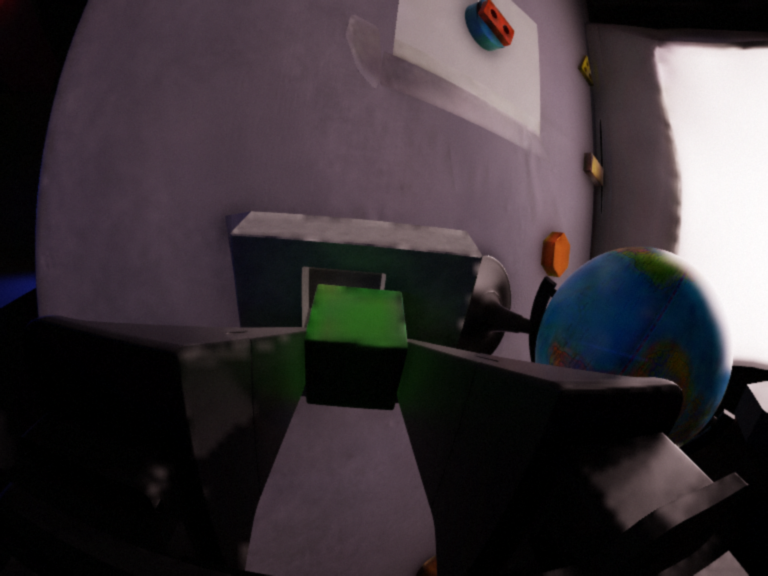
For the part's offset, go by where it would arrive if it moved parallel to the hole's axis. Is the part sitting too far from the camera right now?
Yes
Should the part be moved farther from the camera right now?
No
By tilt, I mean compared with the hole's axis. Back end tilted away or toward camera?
away
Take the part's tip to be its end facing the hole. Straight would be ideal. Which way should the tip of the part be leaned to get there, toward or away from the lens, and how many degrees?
Away from the lens, 2.1°
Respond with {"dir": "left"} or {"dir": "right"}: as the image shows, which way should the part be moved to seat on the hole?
{"dir": "left"}
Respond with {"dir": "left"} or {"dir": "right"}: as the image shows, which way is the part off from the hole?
{"dir": "right"}
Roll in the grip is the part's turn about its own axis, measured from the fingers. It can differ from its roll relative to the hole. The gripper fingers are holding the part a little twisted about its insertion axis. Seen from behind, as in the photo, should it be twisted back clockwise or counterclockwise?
Clockwise
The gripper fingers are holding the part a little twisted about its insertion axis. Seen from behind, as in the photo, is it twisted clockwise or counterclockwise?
Counterclockwise
